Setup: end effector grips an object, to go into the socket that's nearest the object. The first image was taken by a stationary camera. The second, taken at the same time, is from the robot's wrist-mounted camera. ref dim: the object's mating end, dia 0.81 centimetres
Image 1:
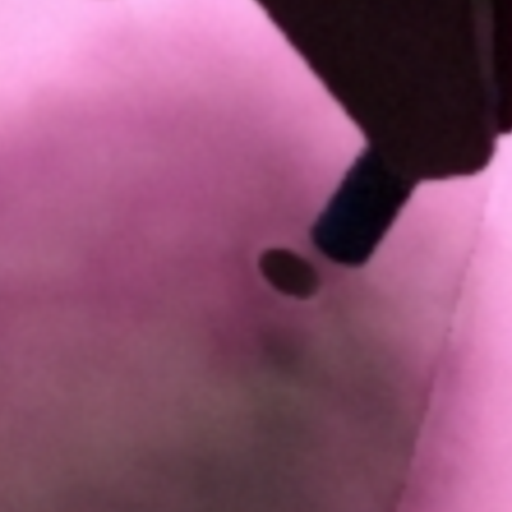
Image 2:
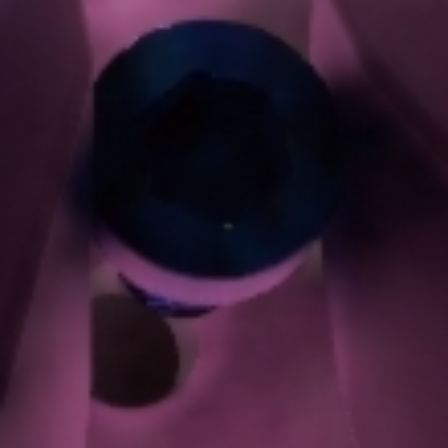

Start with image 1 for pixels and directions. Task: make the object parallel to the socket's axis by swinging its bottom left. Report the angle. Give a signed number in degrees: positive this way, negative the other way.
-1
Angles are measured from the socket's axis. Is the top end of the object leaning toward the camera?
No
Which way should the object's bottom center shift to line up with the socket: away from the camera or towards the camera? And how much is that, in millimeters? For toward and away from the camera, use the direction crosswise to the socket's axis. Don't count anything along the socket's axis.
away, 3.0 mm
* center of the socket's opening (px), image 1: (290, 272)
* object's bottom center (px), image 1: (339, 245)
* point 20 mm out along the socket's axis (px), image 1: (361, 155)
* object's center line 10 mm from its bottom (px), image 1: (378, 184)
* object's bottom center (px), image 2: (179, 249)
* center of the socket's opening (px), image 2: (128, 334)
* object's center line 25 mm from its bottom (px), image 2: (207, 159)
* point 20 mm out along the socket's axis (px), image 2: (153, 288)
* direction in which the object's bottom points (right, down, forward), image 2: [0.05, 0.34, 0.94]
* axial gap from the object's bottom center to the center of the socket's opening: 9.3 mm
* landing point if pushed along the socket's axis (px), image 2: (166, 273)
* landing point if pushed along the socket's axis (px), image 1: (306, 299)
